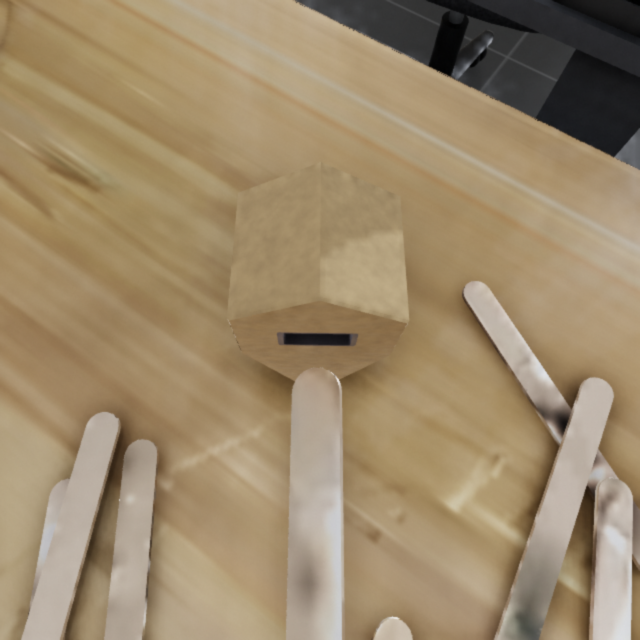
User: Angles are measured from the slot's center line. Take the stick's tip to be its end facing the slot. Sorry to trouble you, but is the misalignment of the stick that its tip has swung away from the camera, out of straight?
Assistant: No

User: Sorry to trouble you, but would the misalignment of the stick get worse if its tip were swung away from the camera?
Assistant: No

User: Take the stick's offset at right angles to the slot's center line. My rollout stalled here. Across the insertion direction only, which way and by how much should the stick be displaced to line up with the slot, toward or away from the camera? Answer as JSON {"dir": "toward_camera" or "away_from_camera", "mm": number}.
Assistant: {"dir": "away_from_camera", "mm": 7}
